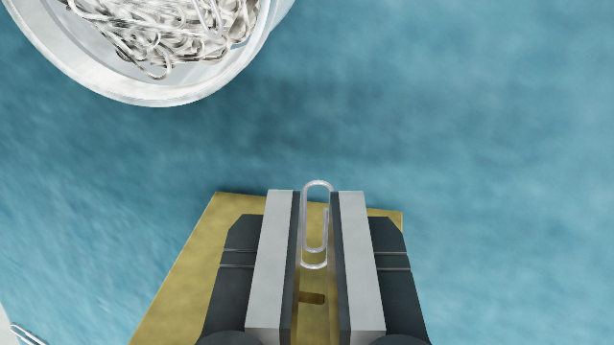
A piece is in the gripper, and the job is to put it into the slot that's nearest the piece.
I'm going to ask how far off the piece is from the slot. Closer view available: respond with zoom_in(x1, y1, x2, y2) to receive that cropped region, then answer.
zoom_in(230, 155, 420, 345)
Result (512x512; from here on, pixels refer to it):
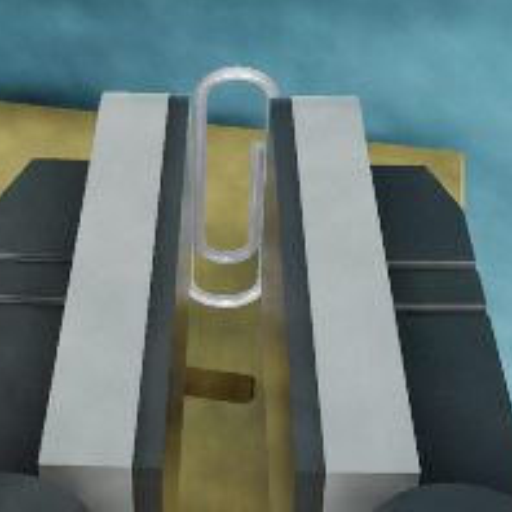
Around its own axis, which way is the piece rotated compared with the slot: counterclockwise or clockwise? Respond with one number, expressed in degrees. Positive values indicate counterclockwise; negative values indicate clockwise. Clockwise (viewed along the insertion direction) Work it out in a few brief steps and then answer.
Across its leading end, its midline runs from [191, 304] to [258, 305]
Matched to the slot, that would run from [191, 300] to [258, 309]
So it's rolled about 9° counterclockwise
Final answer: 9
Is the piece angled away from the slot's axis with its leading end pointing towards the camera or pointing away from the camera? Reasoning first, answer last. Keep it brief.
Leading end at [224, 305]
20 mm back along its center line: [228, 150]
If it were straight, that would be at [230, 122]
The difference has a component of 25.2 px towards the camera
At about 7.4 px/mm, that's 25.2 / 7.4 = 3.4 mm
Its tail end leans asin(3.4 / 20) = 10° that way, so its leading end points away from the camera
Final answer: Away
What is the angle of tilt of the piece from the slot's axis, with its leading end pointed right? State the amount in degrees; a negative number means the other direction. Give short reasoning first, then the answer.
Leading end at [224, 305]
20 mm back along its center line: [228, 150]
If it were straight, that would be at [230, 122]
The difference has a component of 1.3 px left
At about 12.5 px/mm, that's 1.3 / 12.5 = 0.1 mm
Its tail end leans asin(0.1 / 20) = 0° that way
Final answer: 0
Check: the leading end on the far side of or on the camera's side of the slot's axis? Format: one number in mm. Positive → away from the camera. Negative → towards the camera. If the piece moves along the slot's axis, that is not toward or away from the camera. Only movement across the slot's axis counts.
-1.6
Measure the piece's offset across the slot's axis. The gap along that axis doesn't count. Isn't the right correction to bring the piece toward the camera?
No
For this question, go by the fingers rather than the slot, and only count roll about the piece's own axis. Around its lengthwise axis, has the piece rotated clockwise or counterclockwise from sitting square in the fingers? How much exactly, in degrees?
1° counterclockwise
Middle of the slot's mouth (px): [201, 383]
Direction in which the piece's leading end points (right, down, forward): [-0.01, 0.74, 0.67]
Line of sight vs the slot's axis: 43°
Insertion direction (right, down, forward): [-0.02, 0.85, 0.53]
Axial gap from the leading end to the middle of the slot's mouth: 11.7 mm
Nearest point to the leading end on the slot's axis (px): [203, 292]
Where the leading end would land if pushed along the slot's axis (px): [221, 396]
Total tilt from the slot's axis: 10°
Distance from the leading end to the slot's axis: 2.5 mm
